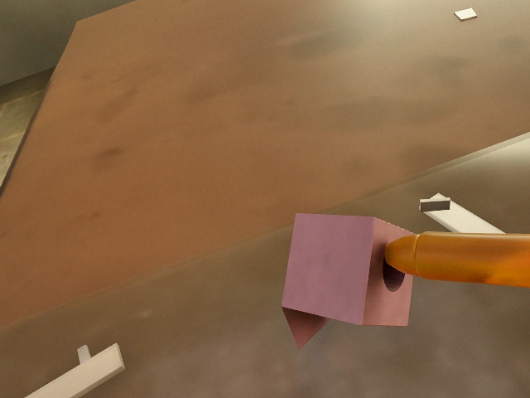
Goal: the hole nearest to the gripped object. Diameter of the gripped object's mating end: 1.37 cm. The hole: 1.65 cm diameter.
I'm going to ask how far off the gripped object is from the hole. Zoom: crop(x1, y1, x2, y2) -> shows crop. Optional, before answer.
crop(290, 120, 530, 360)
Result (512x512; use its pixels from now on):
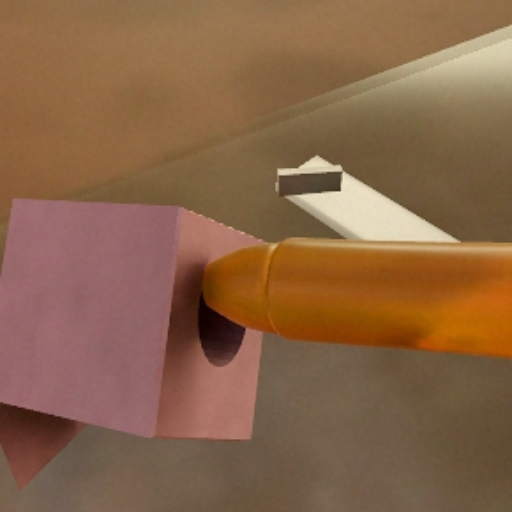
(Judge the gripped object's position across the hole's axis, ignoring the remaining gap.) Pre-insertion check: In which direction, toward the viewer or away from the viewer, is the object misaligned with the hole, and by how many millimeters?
Toward the viewer, 7.4 mm
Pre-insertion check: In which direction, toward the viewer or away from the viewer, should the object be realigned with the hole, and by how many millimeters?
Away from the viewer, 7.4 mm
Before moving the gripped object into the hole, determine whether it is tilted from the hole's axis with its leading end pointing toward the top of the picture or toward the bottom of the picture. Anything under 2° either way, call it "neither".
Down
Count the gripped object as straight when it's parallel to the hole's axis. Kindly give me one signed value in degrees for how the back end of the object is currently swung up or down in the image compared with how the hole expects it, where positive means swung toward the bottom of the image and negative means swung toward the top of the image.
-3°
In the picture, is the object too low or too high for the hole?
It's too high in the picture.
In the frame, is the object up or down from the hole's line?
It's up from the line in the frame.
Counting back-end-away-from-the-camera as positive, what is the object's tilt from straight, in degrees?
-2 degrees
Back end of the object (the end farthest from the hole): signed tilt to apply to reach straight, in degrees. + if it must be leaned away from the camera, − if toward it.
2°
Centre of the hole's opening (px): (224, 311)
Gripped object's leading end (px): (212, 284)
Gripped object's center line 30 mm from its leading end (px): (437, 296)
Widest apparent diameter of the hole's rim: 111 px
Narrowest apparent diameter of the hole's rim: 50 px
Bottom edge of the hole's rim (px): (219, 367)
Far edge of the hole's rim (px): (248, 313)
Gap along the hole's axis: 1.4 mm
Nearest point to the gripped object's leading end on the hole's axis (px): (232, 312)
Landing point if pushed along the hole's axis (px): (203, 283)
